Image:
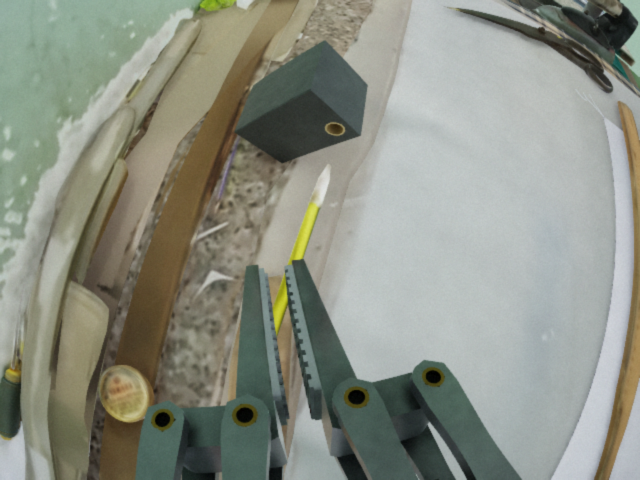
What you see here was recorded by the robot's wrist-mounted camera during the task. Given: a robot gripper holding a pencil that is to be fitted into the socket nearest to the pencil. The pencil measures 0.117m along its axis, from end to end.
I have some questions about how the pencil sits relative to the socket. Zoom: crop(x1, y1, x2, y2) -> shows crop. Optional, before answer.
crop(270, 80, 440, 250)
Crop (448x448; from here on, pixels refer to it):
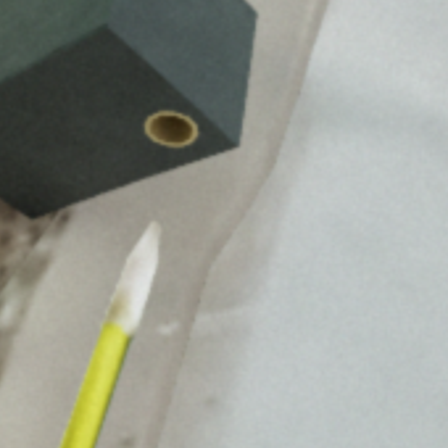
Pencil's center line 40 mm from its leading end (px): [87, 417]
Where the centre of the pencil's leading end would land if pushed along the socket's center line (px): [176, 116]
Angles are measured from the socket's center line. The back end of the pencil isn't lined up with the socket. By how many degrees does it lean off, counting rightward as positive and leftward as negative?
-7.3°
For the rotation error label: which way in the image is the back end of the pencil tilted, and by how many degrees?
Left, 7.3°
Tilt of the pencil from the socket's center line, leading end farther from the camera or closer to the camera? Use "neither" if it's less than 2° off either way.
neither
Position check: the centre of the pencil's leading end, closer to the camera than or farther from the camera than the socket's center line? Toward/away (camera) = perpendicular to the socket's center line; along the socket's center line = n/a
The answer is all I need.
Closer
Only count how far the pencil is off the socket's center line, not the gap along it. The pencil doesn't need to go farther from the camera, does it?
Yes, it does.
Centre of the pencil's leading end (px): [155, 224]
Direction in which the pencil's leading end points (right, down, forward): [0.30, -0.90, 0.31]
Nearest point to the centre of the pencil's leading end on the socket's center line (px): [150, 236]
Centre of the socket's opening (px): [171, 129]
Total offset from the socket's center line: 4.9 mm
